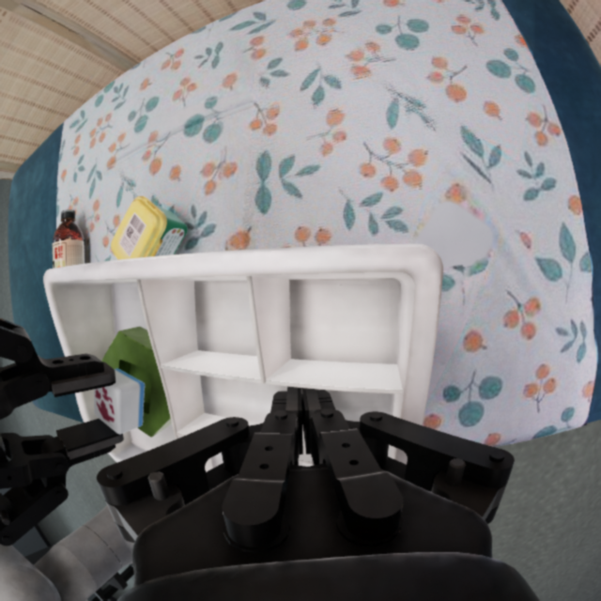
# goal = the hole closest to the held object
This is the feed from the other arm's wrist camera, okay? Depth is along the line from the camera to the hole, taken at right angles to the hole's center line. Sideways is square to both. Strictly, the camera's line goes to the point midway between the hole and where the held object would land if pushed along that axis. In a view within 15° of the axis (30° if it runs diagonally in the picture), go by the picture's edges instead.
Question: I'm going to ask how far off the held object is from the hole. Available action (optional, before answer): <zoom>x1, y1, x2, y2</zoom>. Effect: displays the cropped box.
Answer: <zoom>70, 340, 180, 450</zoom>
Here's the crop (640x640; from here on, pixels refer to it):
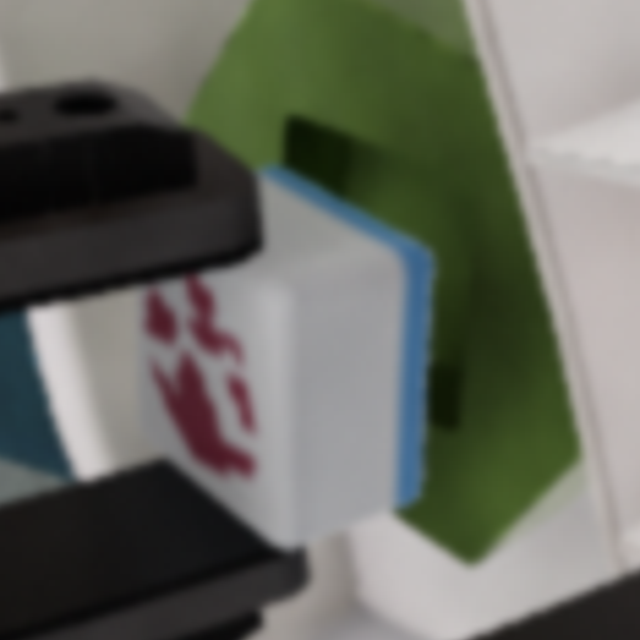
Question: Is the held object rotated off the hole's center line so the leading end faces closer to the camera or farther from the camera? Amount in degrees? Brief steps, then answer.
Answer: If it were straight, the held object would be seen about 54° from end-on
It's seen about 61° from end-on
Its back end leans 61 - 54 = 7° farther from the camera, so its leading end points closer to the camera
Answer: Closer, 7°
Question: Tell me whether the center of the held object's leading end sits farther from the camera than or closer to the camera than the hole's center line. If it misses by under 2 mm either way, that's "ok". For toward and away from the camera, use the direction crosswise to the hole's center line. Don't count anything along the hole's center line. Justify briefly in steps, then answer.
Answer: Leading end at [348, 327], hole at [364, 271]
Gap along the axis ≈ 12.0 mm
Pushed straight in, it lands at [425, 291]
Its miss has a component of 47.1 px closer to the camera
Scale that way ≈ 5.32 px/mm
Offset = 47.1 / 5.32 = 8.9 mm
Answer: Closer
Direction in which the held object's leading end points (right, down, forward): [0.43, -0.04, 0.90]
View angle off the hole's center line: 53°
